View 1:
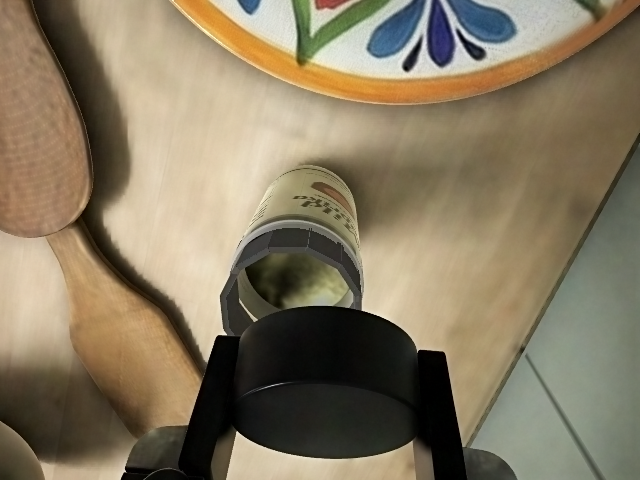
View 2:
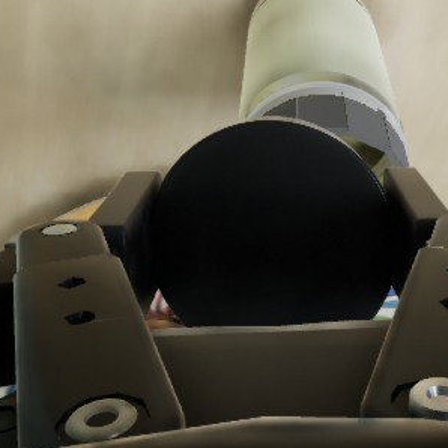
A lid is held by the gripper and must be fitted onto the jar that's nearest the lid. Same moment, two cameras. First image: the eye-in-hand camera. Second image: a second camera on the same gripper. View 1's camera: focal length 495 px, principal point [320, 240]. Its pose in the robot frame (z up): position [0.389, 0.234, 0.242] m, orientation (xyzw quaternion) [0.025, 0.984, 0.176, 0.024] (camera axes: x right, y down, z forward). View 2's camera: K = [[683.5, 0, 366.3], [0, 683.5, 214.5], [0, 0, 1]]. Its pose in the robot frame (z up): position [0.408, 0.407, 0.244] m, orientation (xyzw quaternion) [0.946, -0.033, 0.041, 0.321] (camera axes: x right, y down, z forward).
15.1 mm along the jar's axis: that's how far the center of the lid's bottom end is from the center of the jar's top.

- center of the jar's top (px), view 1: [290, 312]
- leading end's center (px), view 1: [327, 355]
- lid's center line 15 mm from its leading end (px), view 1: [326, 407]
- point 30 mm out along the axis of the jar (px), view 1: [279, 371]
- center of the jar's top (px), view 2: [326, 204]
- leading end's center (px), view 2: [277, 228]
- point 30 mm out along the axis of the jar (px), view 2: [333, 288]
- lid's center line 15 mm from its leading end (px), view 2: [276, 242]
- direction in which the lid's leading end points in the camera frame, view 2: [-0.10, -0.17, 0.98]
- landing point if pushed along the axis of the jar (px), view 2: [278, 189]
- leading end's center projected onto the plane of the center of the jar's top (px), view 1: [328, 327]
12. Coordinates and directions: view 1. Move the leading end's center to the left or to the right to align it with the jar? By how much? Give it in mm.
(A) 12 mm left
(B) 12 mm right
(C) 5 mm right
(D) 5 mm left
A
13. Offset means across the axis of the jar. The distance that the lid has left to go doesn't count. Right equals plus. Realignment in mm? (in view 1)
-12 mm
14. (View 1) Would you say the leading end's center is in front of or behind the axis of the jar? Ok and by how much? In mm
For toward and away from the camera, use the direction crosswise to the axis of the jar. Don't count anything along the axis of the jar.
behind, 4 mm
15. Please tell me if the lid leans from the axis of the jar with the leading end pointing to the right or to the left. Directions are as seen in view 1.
left
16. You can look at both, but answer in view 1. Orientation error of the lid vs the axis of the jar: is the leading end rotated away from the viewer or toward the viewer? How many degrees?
toward, 27 degrees
